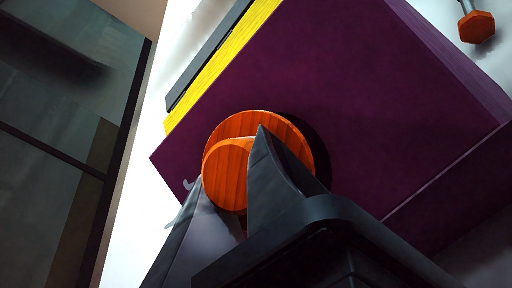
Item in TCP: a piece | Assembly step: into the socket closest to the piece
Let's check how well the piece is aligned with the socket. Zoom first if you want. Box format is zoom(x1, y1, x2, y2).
zoom(160, 18, 430, 288)
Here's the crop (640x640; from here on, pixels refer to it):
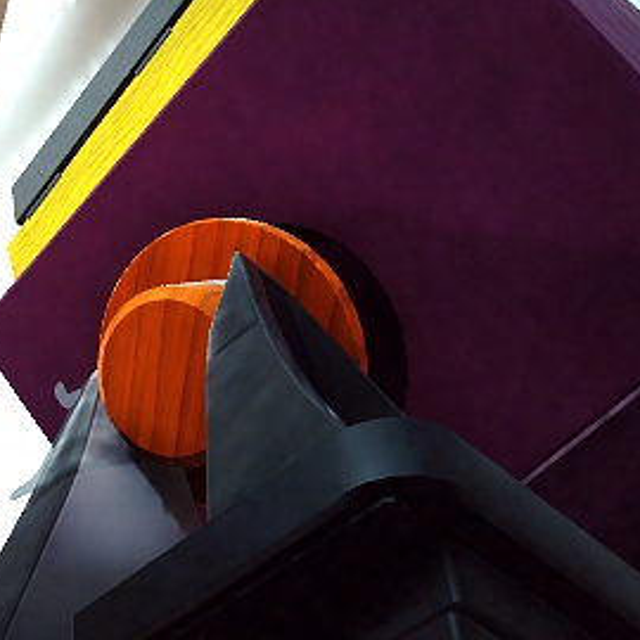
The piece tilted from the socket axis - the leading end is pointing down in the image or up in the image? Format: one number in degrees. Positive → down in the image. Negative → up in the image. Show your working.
Leading end at [232, 363]
10 mm back along its center line: [193, 372]
If it were straight, that would be at [189, 374]
The difference has a component of 1.1 px up in the image
At about 8.51 px/mm, that's 1.1 / 8.51 = 0.1 mm
Its rear end leans asin(0.1 / 10) = 1° that way, so its leading end points down in the image
Answer: 1
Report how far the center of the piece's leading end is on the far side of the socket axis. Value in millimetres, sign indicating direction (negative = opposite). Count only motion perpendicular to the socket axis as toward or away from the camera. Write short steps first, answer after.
Leading end at [232, 363], socket at [276, 363]
Gap along the axis ≈ 10.1 mm
Pushed straight in, it lands at [271, 352]
Its miss has a component of 1.8 px away from the camera
Scale that way ≈ 6.61 px/mm
Offset = 1.8 / 6.61 = 0.3 mm
Answer: 0.3
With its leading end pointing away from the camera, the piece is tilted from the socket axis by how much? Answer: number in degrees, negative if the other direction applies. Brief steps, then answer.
If it were straight, the piece would be seen about 32° from end-on
It's seen about 28° from end-on
Its rear end leans 32 - 28 = 4° toward the camera, so its leading end points away from the camera
Answer: 4
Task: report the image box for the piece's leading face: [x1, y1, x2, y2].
[110, 218, 368, 506]
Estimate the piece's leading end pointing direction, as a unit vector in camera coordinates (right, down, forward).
[0.46, -0.06, 0.89]
